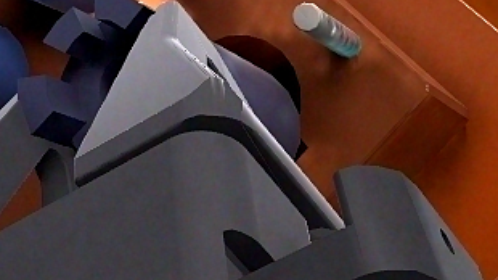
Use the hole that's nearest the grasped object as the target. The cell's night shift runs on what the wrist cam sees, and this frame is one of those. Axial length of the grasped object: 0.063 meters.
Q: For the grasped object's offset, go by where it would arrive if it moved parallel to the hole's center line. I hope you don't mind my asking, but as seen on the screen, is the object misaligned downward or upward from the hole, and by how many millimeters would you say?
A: Downward, 6.1 mm
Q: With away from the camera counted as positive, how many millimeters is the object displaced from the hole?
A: -1.7 mm
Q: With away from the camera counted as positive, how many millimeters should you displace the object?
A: 1.7 mm
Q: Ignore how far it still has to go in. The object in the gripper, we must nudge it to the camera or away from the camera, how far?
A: Away from the camera, 1.7 mm.
